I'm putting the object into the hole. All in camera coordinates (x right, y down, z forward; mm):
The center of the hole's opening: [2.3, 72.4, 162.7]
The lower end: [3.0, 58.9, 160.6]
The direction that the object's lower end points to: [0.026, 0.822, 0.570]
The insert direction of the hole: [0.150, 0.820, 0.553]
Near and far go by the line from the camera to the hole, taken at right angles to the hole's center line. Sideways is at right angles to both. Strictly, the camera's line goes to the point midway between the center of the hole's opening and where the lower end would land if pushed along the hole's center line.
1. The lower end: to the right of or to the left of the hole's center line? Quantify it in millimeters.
Right, 3.6 mm
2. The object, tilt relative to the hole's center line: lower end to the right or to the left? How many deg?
Left, 7 deg
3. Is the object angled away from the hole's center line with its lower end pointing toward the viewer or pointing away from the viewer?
Away
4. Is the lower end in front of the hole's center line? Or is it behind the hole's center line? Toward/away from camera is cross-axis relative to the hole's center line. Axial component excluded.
Behind
